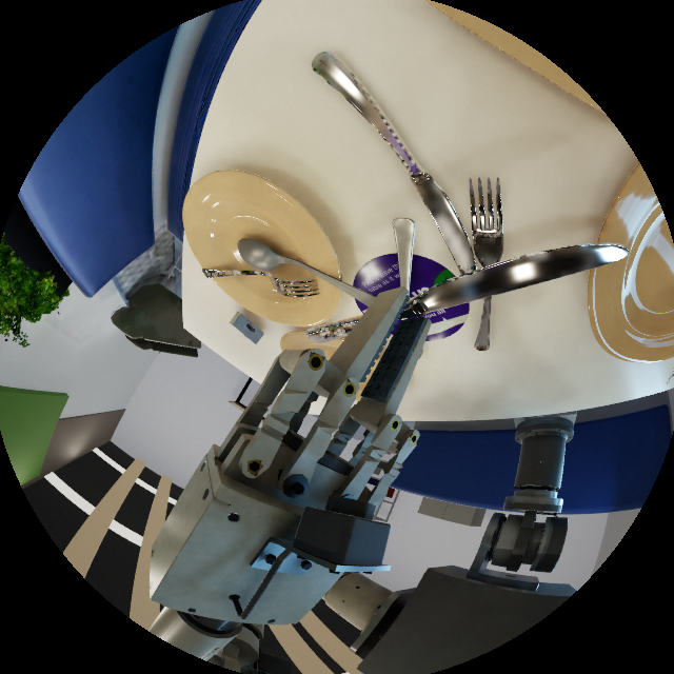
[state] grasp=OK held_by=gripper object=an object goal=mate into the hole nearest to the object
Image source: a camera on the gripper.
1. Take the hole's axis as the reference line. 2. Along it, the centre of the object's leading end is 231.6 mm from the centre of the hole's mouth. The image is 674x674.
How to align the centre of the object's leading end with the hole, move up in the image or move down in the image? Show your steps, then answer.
Leading end at (310, 337), hole at (250, 328)
Gap along the axis ≈ 231.6 mm
Pushed straight in, it lands at (250, 321)
Its miss has a component of 6.6 px up in the image
Scale that way ≈ 0.57 px/mm
Offset = 6.6 / 0.57 = 11.6 mm
So: down
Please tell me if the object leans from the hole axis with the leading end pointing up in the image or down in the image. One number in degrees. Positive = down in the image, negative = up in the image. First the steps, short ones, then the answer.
Leading end at (310, 337)
50 mm back along its center line: (347, 326)
If it were straight, that would be at (343, 346)
The difference has a component of 18.7 px up in the image
At about 1.37 px/mm, that's 18.7 / 1.37 = 13.6 mm
Its back end leans asin(13.6 / 50) = 16° that way, so its leading end points down in the image
So: 16
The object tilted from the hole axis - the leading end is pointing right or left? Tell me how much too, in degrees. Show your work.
Leading end at (310, 337)
50 mm back along its center line: (347, 326)
If it were straight, that would be at (343, 346)
The difference has a component of 5.6 px right
At about 1.13 px/mm, that's 5.6 / 1.13 = 5.0 mm
Its back end leans asin(5.0 / 50) = 6° that way, so its leading end points left
So: left, 6°
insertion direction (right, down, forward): [-0.56, -0.12, 0.82]
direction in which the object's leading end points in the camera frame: [-0.61, 0.16, 0.77]
